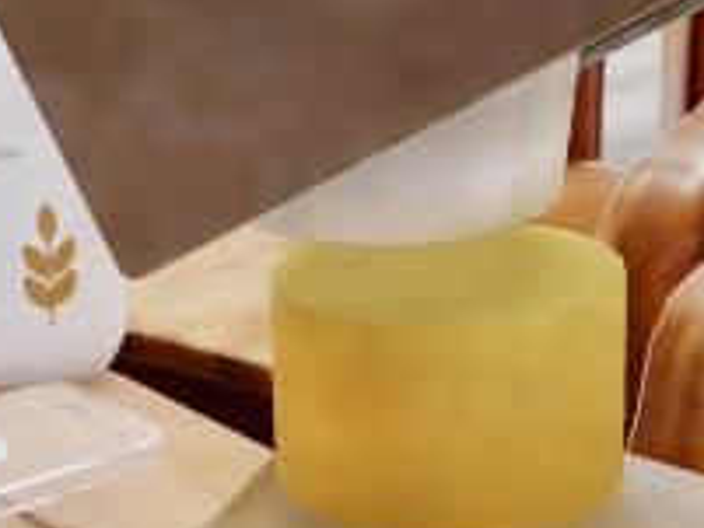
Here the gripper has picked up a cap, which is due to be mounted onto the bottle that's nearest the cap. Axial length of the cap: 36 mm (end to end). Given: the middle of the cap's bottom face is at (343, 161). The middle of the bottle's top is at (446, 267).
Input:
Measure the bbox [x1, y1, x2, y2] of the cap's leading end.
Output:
[127, 94, 560, 243]

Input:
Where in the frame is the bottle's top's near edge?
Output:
(452, 327)

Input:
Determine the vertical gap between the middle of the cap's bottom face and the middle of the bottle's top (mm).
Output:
7.1 mm

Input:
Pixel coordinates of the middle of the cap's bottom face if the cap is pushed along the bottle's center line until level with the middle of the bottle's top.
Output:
(346, 256)

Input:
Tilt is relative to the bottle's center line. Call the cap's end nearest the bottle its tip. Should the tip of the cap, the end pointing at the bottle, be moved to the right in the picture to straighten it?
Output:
Yes

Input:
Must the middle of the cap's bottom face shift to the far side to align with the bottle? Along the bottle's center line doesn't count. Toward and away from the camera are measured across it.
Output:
No

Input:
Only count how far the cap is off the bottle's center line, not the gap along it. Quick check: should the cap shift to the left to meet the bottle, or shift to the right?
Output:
It should shift to the right.

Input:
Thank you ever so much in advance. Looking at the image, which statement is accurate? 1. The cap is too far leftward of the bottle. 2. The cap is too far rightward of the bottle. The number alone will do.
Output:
1

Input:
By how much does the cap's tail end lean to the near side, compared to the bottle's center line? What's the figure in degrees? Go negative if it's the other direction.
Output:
5

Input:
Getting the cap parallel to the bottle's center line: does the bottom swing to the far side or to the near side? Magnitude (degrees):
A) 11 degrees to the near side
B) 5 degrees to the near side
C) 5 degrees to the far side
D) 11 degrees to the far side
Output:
B
